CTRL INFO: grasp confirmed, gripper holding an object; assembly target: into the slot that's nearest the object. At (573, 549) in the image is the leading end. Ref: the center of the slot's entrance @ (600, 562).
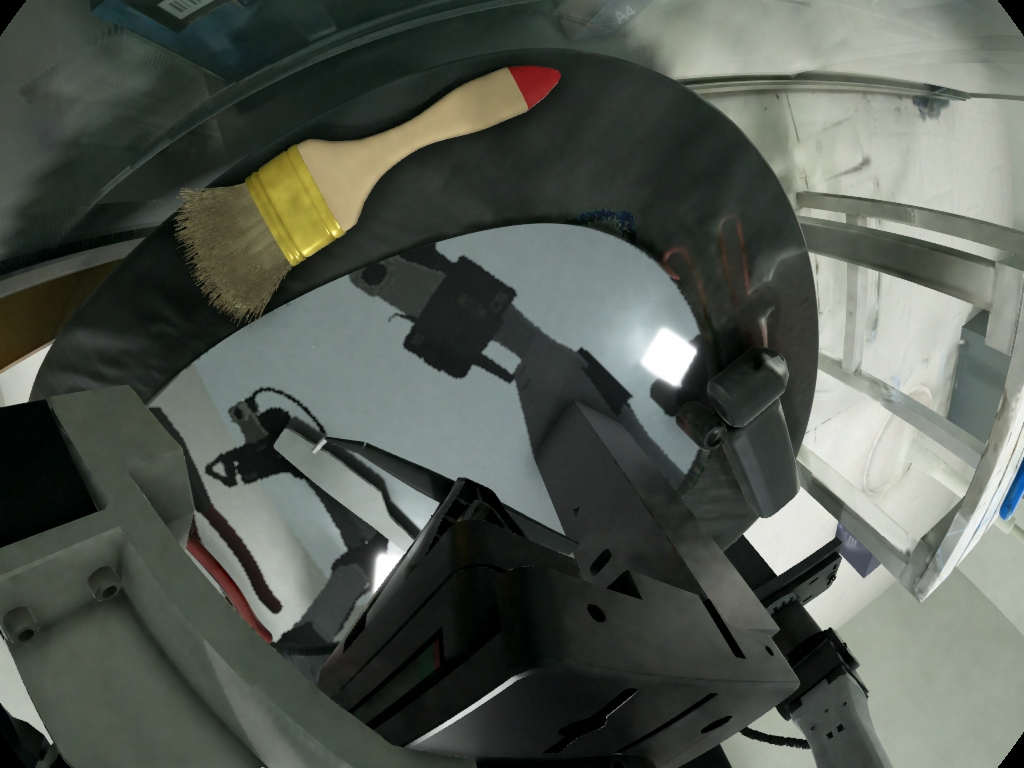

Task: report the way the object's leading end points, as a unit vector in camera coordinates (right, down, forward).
[0.80, 0.50, 0.33]
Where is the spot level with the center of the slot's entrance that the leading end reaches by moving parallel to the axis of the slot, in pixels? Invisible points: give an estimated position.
(597, 555)
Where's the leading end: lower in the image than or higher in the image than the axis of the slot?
Higher
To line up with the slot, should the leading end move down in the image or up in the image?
Down
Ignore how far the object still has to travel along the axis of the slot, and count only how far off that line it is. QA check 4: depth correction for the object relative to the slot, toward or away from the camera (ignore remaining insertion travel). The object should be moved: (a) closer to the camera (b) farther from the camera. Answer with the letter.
a
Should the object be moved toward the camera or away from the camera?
toward the camera
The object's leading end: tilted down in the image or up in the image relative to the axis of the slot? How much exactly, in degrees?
5 degrees down
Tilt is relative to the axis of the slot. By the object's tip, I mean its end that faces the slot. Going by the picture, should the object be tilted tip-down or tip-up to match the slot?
tip-up
